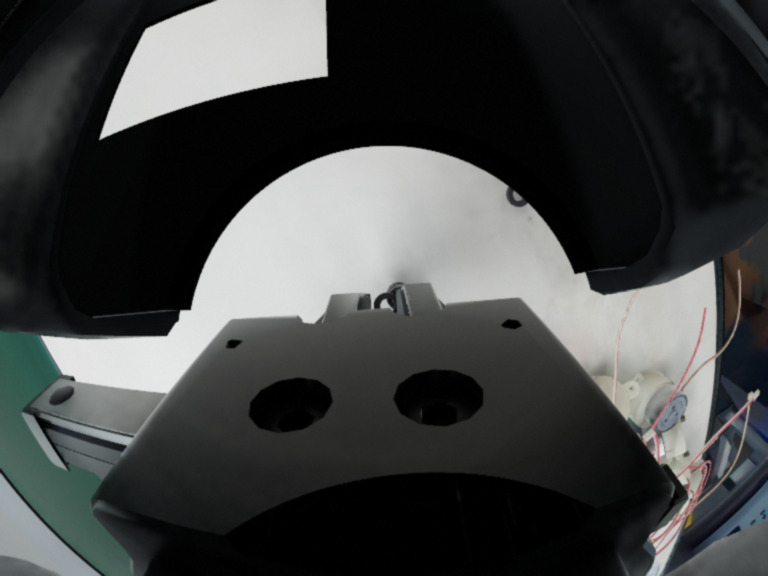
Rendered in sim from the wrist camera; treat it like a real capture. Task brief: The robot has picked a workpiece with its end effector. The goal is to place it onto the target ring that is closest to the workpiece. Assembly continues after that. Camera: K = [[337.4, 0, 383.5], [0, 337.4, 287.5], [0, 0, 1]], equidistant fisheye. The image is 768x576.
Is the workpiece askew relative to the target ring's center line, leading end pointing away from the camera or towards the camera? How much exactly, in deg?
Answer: Can't tell exactly from this view: probably between 2° away and 30° away. I'd look again from closer, or from another side.
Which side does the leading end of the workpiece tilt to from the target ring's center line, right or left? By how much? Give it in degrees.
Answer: Can't tell exactly from this view: probably between 13° left and 15° right. I'd look again from closer, or from another side.
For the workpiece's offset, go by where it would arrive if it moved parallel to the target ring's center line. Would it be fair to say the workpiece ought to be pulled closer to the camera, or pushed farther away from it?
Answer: pulled
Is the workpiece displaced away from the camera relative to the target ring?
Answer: Yes
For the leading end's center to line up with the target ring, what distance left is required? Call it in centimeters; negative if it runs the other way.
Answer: -0.49
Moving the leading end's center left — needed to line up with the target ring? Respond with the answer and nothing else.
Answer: No
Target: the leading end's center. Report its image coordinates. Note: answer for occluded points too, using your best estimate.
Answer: (387, 305)
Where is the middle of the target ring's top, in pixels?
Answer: (400, 299)
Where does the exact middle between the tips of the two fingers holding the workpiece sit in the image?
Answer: (386, 298)
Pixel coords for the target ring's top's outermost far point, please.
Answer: (401, 311)
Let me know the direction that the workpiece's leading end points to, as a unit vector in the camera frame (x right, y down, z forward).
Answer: [0.03, 0.00, 1.00]
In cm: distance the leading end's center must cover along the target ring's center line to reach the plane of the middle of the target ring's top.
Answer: 0.32 cm
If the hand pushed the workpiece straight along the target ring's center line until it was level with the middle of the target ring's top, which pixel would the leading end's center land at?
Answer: (387, 302)
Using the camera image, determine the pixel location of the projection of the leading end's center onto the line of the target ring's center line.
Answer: (401, 302)
